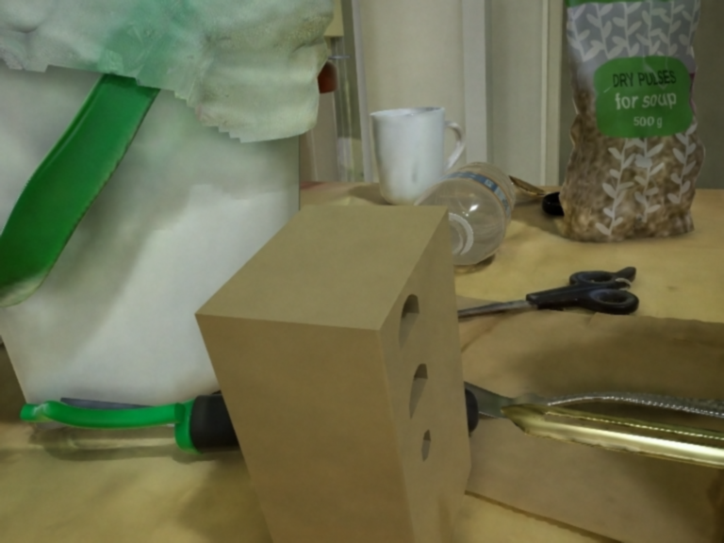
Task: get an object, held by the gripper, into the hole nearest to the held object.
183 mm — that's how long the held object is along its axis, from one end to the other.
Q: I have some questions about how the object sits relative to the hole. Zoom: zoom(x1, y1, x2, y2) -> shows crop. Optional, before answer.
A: zoom(370, 230, 670, 530)
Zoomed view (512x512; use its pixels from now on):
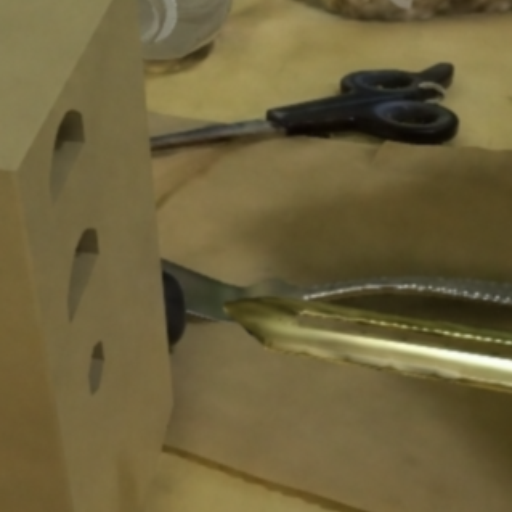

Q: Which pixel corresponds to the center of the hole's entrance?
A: (82, 264)

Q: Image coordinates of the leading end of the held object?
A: (223, 306)

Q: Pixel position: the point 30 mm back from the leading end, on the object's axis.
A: (466, 354)

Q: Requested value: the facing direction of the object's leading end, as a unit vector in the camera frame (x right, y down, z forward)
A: [-0.92, -0.11, 0.37]

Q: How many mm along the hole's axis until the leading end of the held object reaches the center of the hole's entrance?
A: 20 mm

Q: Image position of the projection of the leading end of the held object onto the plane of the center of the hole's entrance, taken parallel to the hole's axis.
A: (82, 287)

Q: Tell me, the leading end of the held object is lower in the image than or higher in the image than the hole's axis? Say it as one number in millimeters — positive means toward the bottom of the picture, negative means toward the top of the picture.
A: +3

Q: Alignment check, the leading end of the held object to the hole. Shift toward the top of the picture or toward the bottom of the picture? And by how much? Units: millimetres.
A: Up, 3 mm

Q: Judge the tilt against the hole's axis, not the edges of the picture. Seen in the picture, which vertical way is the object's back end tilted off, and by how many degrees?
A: Down, 3.7°

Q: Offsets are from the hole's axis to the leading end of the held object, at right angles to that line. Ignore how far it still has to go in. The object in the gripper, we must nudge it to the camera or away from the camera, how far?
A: To the camera, 2 mm.

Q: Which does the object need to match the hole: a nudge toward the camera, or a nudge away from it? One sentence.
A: It needs a nudge toward the camera.

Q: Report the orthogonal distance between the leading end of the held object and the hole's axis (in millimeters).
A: 4 mm
